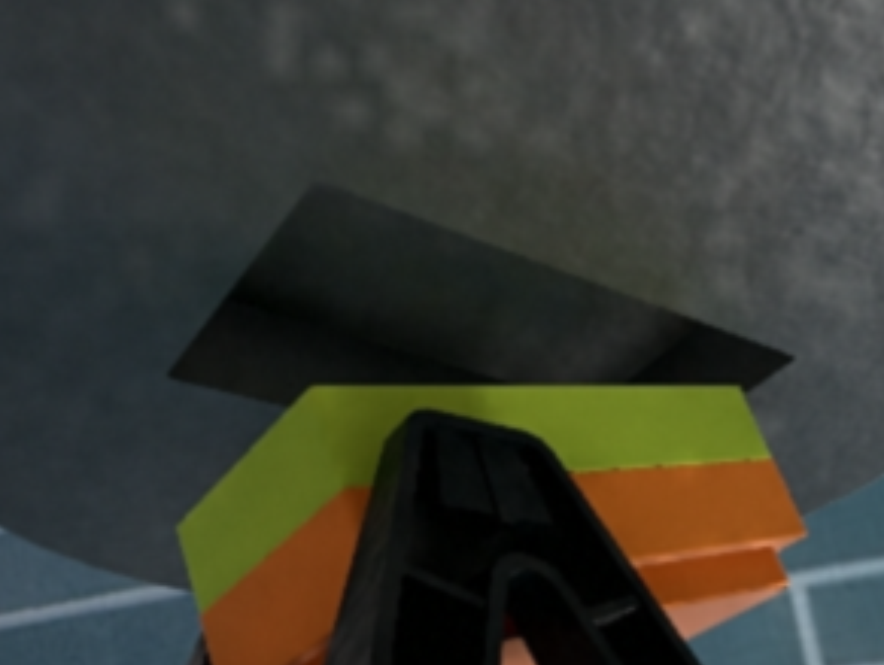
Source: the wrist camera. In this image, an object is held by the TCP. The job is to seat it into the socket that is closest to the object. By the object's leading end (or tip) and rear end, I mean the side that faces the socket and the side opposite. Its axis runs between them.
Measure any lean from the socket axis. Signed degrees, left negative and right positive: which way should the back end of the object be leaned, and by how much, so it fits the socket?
-11°
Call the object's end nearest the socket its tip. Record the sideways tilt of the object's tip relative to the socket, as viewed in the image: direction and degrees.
Left, 11°
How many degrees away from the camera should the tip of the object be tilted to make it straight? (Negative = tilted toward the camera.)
11°
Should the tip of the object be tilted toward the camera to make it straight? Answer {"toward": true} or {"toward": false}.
{"toward": false}
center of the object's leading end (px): x=479, y=451
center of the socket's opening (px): x=495, y=366
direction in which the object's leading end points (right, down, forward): [-0.32, -0.87, 0.36]
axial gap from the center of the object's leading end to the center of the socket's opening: 11.2 mm
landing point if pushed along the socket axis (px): x=467, y=371
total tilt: 15 degrees
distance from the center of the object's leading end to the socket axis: 3.4 mm
